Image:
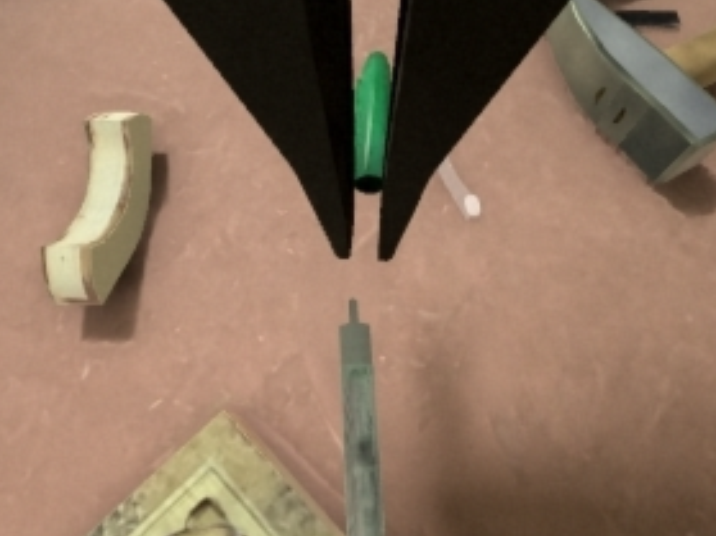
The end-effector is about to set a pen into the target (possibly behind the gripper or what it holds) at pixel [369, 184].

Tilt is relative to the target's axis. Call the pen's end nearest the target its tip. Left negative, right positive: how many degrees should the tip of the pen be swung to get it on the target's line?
6.8°
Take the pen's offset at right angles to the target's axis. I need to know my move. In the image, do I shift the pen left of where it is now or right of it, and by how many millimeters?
Right of it, 2 mm
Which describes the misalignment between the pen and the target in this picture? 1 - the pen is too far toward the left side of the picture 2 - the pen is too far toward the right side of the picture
1
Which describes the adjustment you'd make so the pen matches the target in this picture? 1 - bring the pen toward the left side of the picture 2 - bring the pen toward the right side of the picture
2
